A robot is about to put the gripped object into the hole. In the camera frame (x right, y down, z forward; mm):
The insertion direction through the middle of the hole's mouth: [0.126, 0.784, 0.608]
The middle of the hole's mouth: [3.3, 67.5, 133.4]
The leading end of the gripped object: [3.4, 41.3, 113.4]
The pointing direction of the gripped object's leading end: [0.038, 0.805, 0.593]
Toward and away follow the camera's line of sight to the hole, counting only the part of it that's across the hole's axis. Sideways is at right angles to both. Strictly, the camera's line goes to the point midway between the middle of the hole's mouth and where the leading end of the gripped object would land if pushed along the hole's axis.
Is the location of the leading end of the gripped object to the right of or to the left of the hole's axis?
right

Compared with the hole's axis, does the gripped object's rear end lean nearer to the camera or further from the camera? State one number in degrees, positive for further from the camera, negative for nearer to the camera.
0

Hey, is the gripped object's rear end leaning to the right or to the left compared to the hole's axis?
right
